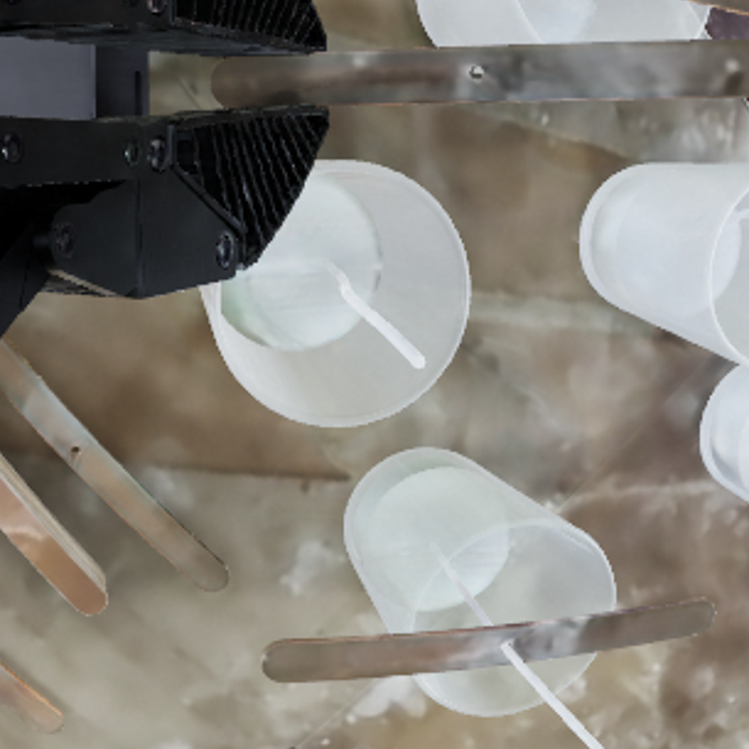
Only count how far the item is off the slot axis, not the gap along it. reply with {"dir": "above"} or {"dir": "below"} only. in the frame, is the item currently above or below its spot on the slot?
{"dir": "above"}
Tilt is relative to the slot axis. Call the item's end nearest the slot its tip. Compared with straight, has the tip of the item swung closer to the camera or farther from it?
farther
